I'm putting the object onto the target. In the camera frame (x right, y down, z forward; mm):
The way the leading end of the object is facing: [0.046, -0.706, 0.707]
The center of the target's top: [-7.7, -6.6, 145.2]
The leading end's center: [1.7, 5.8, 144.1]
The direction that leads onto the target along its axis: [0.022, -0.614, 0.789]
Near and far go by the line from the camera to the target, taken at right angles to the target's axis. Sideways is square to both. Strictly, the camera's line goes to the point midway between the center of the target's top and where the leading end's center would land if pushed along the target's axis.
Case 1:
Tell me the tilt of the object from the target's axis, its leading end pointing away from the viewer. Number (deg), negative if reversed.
-7
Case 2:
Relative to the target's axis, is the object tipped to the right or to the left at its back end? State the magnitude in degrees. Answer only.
1 degree left
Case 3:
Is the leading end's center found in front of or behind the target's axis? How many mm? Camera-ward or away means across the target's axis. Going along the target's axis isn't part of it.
9 mm behind
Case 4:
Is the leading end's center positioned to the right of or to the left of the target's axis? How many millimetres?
10 mm right
